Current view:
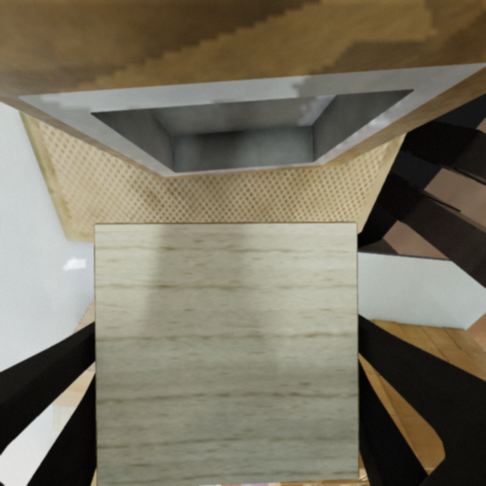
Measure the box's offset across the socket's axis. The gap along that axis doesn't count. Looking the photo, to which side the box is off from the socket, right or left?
Left

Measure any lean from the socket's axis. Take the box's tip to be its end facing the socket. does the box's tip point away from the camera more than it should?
yes

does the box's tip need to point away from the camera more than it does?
no

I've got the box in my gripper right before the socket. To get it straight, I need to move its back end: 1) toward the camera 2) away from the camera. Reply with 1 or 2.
2

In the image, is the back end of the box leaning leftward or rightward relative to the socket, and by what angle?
Leftward, 4.0°

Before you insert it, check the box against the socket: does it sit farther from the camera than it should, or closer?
Farther

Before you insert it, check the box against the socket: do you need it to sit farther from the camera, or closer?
Closer
